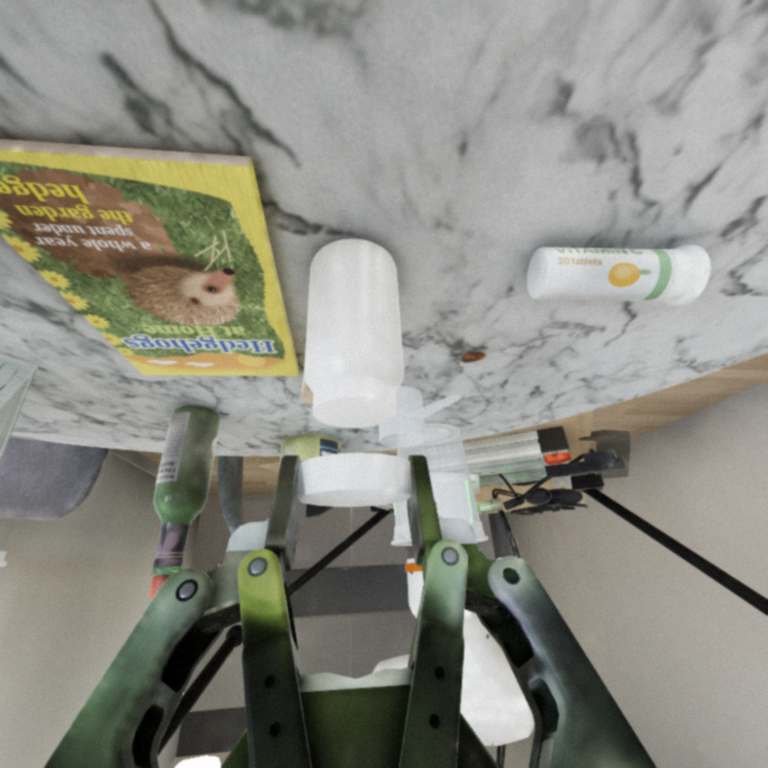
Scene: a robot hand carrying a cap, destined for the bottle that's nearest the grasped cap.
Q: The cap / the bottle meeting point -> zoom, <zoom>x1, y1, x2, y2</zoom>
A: <zoom>230, 310, 480, 560</zoom>
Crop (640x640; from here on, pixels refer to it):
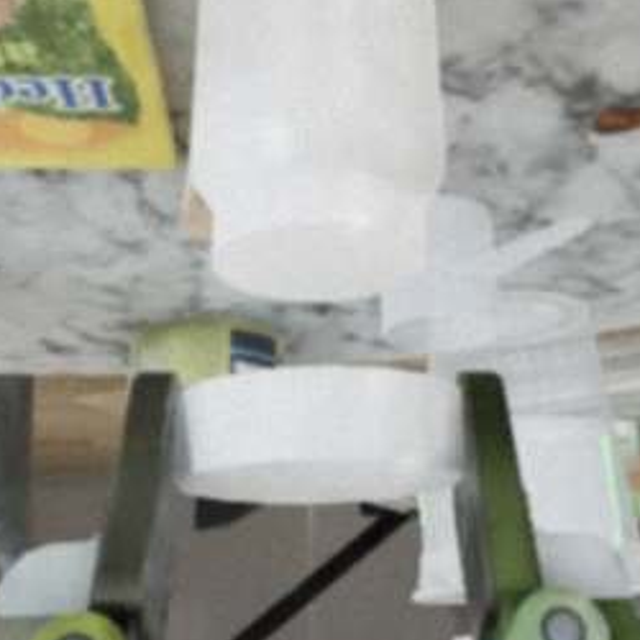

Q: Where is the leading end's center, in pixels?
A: (322, 402)

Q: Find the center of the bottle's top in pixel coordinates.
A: (319, 266)

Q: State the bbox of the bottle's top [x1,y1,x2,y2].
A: [211, 222, 426, 302]

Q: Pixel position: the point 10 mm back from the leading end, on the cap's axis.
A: (322, 465)

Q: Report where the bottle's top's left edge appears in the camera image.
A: (211, 267)

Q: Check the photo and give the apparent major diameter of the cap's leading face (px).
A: 292 px

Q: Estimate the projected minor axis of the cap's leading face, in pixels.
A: 65 px

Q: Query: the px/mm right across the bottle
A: 5.2

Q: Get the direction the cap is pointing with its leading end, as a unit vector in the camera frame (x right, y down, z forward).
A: [-0.03, -0.91, 0.42]

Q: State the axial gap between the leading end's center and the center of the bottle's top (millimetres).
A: 31 mm

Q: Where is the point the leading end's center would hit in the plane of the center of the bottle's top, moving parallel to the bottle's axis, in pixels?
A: (320, 231)

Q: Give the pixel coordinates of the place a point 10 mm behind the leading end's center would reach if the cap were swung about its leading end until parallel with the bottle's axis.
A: (322, 465)

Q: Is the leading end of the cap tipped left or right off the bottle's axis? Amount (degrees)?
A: 0°

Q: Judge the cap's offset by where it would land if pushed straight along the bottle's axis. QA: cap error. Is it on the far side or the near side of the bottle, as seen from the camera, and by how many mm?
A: Near side, 17 mm

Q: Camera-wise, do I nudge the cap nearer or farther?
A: farther

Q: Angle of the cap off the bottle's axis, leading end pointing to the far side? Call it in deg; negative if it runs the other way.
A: -1
